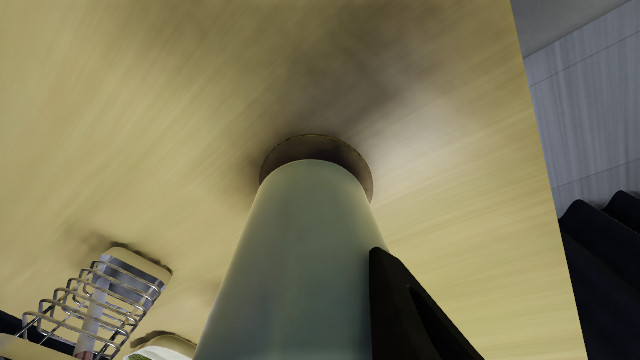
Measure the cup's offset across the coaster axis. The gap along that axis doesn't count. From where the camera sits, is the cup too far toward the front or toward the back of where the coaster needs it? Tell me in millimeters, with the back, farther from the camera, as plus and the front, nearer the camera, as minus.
+5.3 mm

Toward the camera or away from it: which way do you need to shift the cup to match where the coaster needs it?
Toward

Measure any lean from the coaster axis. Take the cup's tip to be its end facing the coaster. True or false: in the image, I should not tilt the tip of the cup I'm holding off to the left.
True

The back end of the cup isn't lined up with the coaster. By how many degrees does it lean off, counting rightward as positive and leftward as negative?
+9°

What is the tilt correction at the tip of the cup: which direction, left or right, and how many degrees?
Right, 9°
